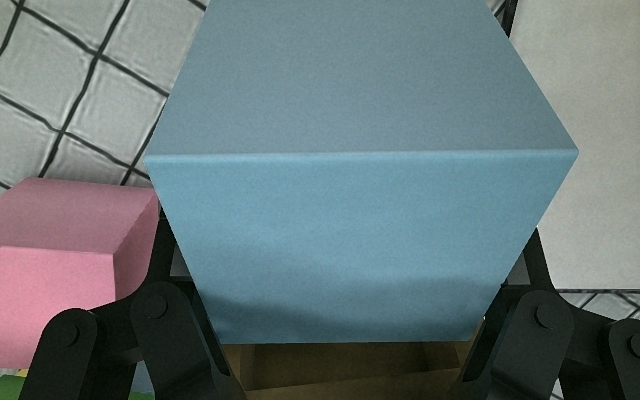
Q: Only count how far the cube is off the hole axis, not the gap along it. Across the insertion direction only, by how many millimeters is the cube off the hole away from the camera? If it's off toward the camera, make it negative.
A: -3.5 mm
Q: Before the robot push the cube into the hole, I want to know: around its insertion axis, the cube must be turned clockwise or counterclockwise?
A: Counterclockwise
